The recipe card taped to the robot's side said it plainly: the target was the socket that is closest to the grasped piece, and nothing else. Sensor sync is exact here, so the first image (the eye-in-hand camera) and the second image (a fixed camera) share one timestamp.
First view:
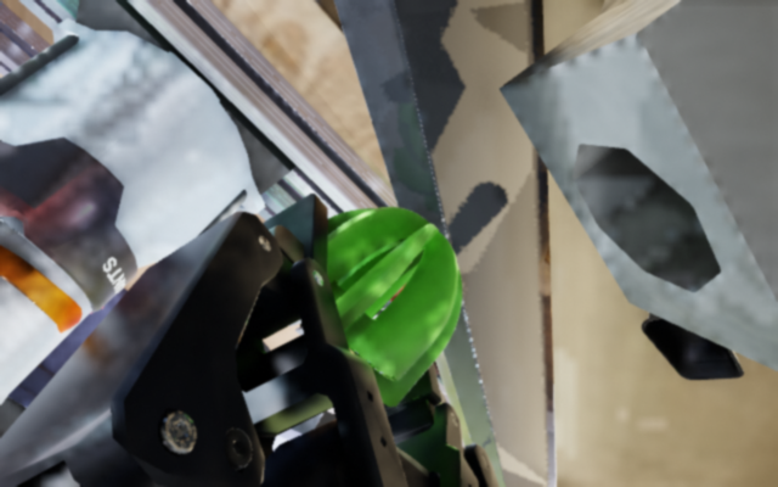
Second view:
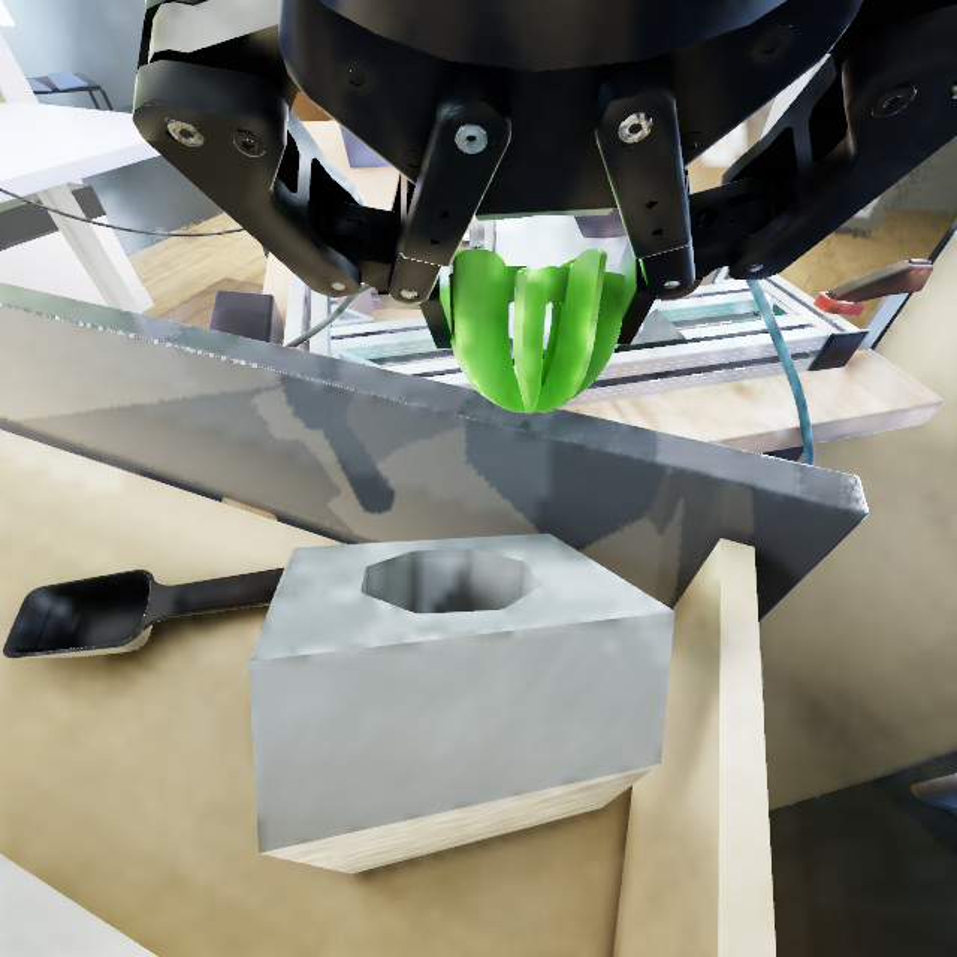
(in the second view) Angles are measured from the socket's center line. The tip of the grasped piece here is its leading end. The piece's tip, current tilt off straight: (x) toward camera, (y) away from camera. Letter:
y
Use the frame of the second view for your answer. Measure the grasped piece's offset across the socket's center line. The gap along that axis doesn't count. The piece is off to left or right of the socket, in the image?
Right
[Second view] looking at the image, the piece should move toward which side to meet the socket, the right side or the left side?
the left side
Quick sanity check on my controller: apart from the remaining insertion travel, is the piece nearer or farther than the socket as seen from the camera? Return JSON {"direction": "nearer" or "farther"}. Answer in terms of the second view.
{"direction": "farther"}
